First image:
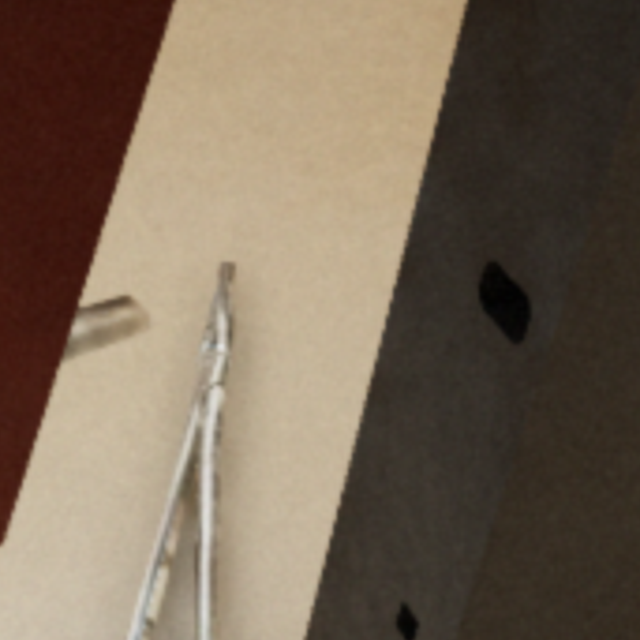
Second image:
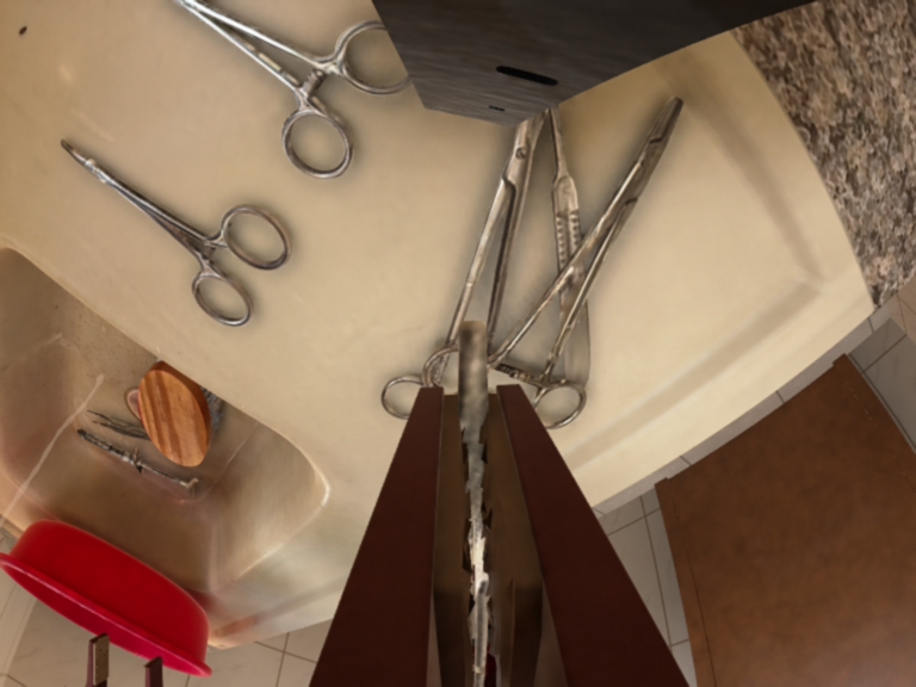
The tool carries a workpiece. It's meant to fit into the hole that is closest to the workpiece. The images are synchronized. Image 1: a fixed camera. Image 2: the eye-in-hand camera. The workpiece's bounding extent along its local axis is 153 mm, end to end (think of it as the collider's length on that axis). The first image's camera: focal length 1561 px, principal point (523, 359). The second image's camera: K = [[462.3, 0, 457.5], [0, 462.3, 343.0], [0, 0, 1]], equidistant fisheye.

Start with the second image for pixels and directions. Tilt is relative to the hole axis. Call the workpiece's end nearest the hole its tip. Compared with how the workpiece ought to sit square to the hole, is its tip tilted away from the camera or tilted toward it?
Toward it
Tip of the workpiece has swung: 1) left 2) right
1
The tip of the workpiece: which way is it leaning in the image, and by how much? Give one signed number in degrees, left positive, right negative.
13°
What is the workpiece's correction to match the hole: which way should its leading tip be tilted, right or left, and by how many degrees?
Right, 13 degrees
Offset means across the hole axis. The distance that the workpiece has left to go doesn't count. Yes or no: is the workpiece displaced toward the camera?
Yes
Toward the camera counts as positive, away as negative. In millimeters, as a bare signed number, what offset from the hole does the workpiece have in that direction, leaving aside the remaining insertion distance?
2.2
